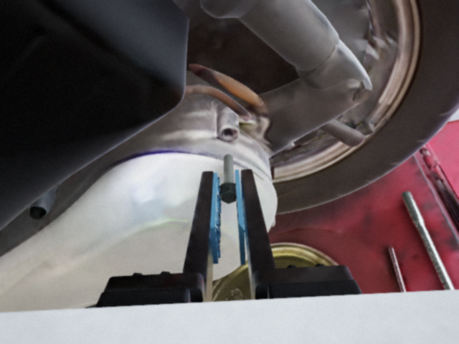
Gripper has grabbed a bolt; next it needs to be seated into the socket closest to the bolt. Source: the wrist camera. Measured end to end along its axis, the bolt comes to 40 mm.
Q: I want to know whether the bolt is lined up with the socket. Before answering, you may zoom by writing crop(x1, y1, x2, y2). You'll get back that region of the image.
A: crop(190, 120, 290, 220)
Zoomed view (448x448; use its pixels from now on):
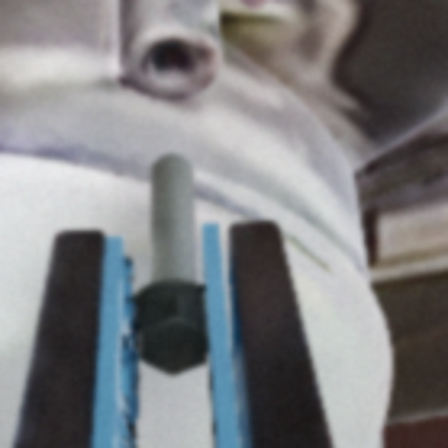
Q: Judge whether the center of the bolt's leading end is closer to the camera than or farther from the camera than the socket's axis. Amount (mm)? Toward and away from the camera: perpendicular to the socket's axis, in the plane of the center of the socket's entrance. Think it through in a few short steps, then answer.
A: Leading end at (172, 169), socket at (170, 66)
Gap along the axis ≈ 17.9 mm
Pushed straight in, it lands at (169, 81)
Its miss has a component of 15.6 px farther from the camera
Scale that way ≈ 5.03 px/mm
Offset = 15.6 / 5.03 = 3.1 mm
Final answer: farther, 3.1 mm
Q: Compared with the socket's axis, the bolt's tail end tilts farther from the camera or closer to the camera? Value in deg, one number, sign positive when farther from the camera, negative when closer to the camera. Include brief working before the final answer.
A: If it were straight, the bolt would be seen about 46° from end-on
It's seen about 32° from end-on
Its tail end leans 46 - 32 = 14° closer to the camera, so its leading end points farther from the camera
Final answer: -14
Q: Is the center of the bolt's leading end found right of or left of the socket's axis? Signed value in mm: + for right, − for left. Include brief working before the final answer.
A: Leading end at (172, 169), socket at (170, 66)
Gap along the axis ≈ 17.9 mm
Pushed straight in, it lands at (169, 81)
Its miss has a component of 1.7 px left
Scale that way ≈ 6.88 px/mm
Offset = 1.7 / 6.88 = 0.2 mm
Final answer: -0.2
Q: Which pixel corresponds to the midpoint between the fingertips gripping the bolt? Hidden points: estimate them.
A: (170, 301)
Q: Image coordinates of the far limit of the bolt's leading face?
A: (172, 187)
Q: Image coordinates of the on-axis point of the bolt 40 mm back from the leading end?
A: (174, 349)
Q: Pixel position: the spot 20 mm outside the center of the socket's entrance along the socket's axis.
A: (173, 165)
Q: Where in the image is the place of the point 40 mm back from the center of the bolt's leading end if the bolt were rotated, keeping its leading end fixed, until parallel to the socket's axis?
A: (179, 405)
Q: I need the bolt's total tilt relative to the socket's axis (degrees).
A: 14°
